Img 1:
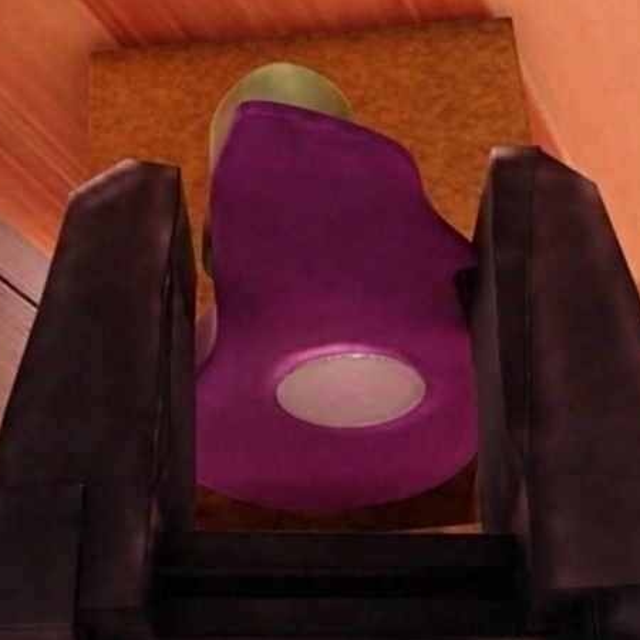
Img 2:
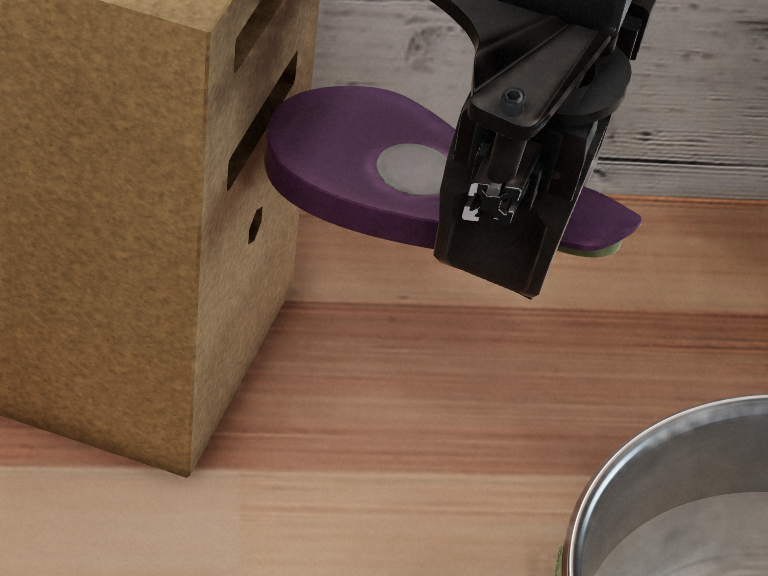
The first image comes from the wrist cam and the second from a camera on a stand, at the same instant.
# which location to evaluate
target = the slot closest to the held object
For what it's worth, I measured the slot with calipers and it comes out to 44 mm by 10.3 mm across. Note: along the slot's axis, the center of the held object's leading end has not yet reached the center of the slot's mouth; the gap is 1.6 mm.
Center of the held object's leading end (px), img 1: [327, 484]
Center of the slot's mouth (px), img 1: [333, 502]
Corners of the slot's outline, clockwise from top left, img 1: [183, 481], [480, 459], [488, 524], [185, 546]
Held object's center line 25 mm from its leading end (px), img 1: [320, 406]
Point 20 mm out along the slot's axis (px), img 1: [330, 445]
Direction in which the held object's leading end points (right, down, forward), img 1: [0.08, 0.44, 0.89]
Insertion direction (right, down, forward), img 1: [0.06, 0.43, 0.90]
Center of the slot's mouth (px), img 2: [263, 119]
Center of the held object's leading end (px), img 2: [270, 126]
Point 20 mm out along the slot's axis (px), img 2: [344, 143]
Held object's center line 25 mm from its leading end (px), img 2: [372, 158]
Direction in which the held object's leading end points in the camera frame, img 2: [-0.95, -0.30, 0.14]
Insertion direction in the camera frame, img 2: [-0.94, -0.29, 0.16]
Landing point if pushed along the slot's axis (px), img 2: [263, 124]
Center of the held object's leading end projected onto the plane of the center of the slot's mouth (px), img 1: [327, 488]
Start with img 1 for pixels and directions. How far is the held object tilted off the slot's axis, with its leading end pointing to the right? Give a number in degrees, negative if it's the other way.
1
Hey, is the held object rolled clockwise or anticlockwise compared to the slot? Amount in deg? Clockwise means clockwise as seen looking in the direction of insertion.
2° clockwise
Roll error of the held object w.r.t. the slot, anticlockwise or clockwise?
Clockwise
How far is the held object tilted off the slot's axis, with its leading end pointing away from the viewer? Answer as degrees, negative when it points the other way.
-1
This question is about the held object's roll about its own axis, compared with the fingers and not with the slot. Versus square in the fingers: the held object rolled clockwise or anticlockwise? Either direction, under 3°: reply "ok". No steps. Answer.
ok
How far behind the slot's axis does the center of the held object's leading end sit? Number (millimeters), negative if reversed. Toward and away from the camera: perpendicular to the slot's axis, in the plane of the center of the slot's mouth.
2.2
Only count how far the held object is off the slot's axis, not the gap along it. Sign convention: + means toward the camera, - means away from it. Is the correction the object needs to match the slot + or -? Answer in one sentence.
The correction is +.
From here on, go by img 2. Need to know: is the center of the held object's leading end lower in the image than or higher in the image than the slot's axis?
Lower
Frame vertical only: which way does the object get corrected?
Toward the top
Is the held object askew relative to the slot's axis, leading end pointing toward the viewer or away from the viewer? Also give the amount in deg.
1° toward
